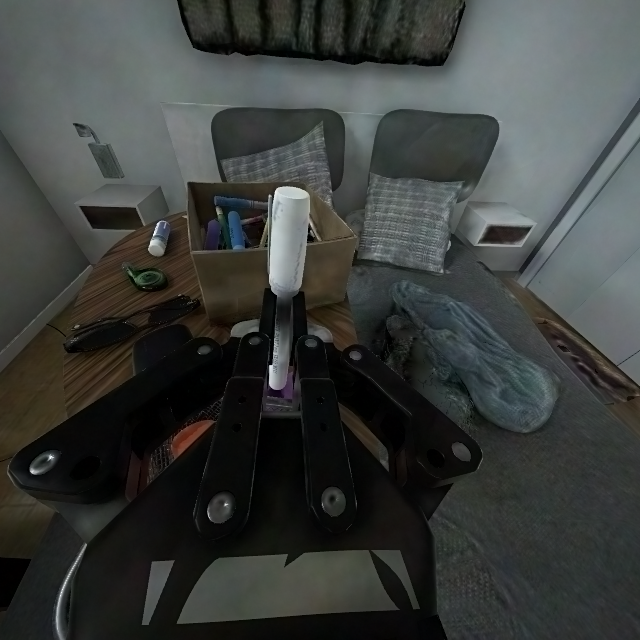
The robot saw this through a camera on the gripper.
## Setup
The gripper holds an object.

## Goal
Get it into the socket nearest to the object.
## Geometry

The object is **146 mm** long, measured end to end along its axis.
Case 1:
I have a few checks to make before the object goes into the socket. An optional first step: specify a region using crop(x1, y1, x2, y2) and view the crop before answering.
crop(200, 340, 300, 440)
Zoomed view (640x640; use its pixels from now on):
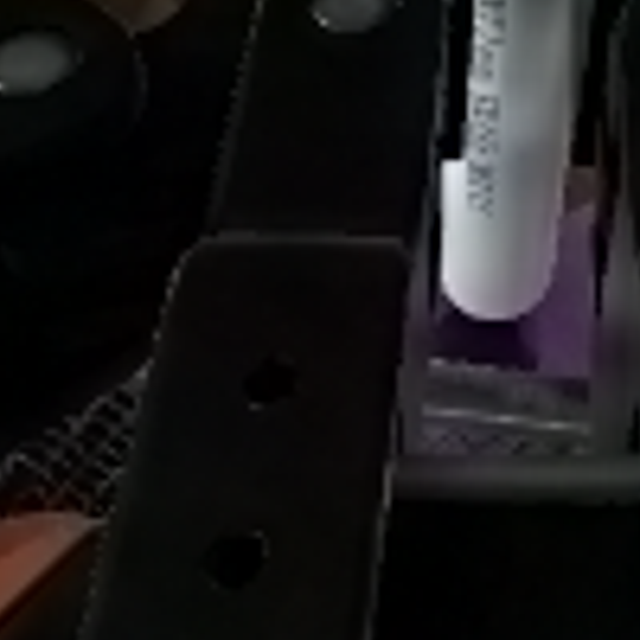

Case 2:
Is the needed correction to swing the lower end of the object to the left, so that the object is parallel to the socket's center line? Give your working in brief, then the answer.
Lower end at (496, 275)
30 mm back along its center line: (508, 132)
If it were straight, that would be at (493, 130)
The difference has a component of 14.9 px to the right
At about 8.98 px/mm, that's 14.9 / 8.98 = 1.7 mm
Its upper end leans asin(1.7 / 30) = 3° that way, so its lower end points to the left
So: No

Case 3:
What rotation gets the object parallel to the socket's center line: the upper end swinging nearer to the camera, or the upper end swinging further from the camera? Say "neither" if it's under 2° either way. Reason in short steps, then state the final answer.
If it were straight, the object would be seen about 32° from end-on
It's seen about 32° from end-on
Its upper end leans 32 - 32 = 0°
So: neither

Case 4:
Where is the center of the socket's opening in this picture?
(486, 347)

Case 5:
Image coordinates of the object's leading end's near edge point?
(498, 324)

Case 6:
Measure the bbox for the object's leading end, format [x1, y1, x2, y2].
[441, 228, 551, 323]

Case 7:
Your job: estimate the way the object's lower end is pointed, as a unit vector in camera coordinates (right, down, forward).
[-0.16, 0.71, 0.69]

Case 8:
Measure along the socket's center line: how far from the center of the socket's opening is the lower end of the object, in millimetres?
16.5 mm

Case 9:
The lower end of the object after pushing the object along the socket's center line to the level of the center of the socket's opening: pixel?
(498, 343)
